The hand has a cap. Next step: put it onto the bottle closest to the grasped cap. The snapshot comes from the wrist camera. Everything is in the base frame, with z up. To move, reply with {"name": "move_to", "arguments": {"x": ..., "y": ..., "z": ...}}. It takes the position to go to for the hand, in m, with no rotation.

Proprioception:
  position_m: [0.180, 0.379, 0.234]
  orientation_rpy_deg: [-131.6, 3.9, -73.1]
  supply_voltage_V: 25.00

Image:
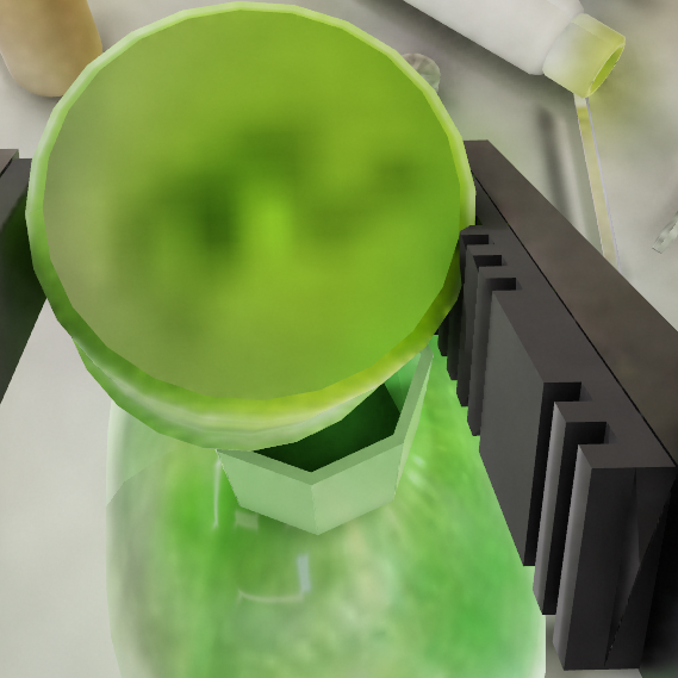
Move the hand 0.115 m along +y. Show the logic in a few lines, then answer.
Now at [0.180, 0.379, 0.234]
Move by [0.000, 0.115, 0.000]
x: 0.180 + 0.000 = 0.180
y: 0.379 + 0.115 = 0.494
z: 0.234 + 0.000 = 0.234
=> {"name": "move_to", "arguments": {"x": 0.180, "y": 0.494, "z": 0.234}}
